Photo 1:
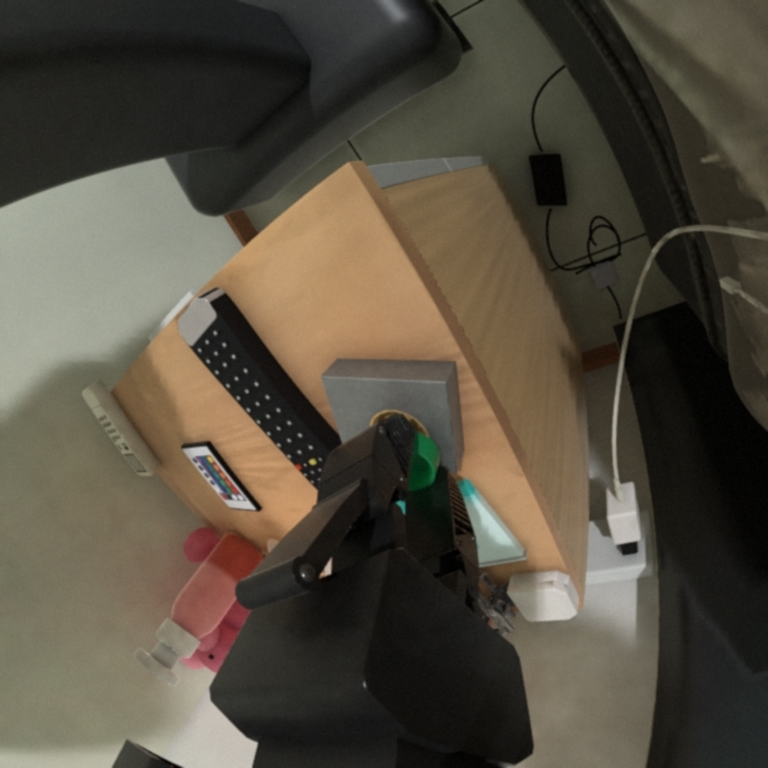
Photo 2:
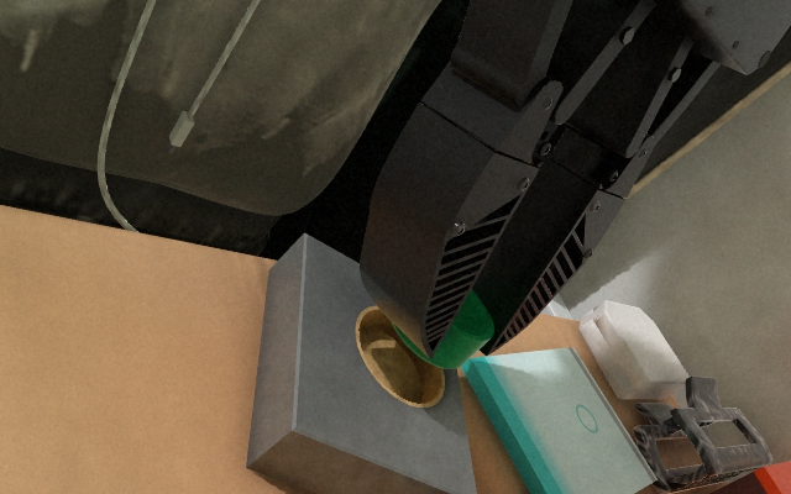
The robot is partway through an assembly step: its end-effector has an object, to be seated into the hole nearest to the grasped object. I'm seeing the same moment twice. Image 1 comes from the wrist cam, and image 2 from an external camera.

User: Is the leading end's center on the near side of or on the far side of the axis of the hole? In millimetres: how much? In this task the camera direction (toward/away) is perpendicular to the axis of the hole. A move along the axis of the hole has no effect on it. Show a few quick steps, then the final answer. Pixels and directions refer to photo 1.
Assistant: Photo 1: leading end at (413, 451), hole at (399, 435)
Photo 2: leading end at (424, 332), hole at (401, 354)
Let g be the gap along the axis, d the offset away from photo 1's camera, and s the offset to the right in photo 1
s ≈ 10.8 mm
In photo 1 it looks 4.0 mm out along the axis: 0.72 g + 0.69 d - 0.02 s = 4.0
In photo 2 it looks -0.9 mm across the axis (down is positive): 0.98 d - 0.19 s = -0.9
Solving: g = 4.7 mm, d = 1.2 mm
So: 1.2 mm to the far side
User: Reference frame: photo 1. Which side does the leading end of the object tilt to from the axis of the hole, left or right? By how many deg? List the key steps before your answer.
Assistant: Leading end at (413, 451)
10 mm back along its center line: (408, 463)
If it were straight, that would be at (407, 464)
The difference has a component of 1.3 px right
At about 1.9 px/mm, that's 1.3 / 1.9 = 0.7 mm
Its tail end leans asin(0.7 / 10) = 4° that way, so its leading end points left
So: 4 degrees left
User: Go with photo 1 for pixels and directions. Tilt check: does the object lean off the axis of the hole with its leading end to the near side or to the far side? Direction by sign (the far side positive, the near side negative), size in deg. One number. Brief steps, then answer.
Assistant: Leading end at (413, 451)
10 mm back along its center line: (408, 463)
If it were straight, that would be at (407, 464)
The difference has a component of 1.1 px to the near side
At about 1.24 px/mm, that's 1.1 / 1.24 = 0.9 mm
Its tail end leans asin(0.9 / 10) = 5° that way, so its leading end points to the far side
So: 5
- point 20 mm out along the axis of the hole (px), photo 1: (385, 460)
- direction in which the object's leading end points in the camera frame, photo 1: [0.28, -0.50, 0.82]
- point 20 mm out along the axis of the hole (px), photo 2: (447, 318)
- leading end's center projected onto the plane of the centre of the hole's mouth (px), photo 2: (414, 340)
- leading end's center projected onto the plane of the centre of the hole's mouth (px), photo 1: (415, 445)
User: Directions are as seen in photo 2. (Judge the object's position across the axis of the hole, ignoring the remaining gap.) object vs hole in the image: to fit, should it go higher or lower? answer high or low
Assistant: low
